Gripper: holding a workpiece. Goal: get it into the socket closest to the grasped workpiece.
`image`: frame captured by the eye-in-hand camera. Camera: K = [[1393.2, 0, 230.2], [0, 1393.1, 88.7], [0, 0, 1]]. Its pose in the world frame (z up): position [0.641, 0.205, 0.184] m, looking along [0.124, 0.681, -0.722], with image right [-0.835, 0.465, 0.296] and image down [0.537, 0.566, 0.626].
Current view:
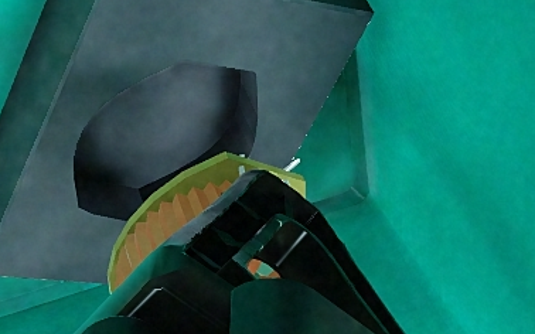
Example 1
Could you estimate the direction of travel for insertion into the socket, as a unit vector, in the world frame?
[0.00, 0.00, -1.00]

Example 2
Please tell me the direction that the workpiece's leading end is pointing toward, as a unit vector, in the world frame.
[0.00, 0.01, -1.00]

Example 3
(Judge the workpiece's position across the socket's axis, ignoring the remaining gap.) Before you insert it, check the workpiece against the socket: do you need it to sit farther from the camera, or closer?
Farther

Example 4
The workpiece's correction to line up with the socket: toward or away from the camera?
Away

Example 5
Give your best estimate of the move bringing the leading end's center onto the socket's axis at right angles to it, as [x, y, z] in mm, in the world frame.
[1.1, 2.0, 0.0]

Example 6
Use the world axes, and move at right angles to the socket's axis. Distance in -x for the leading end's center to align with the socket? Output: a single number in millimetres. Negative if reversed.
-1.1

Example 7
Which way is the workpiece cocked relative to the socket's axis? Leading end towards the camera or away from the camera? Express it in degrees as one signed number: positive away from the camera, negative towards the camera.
0.3

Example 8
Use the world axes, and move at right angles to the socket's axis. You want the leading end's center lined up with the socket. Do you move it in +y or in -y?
+y

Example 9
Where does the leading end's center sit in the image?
(205, 235)

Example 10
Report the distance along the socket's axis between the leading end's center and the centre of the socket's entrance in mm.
23.0 mm

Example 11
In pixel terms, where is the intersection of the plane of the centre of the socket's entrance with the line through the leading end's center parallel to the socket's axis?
(166, 137)
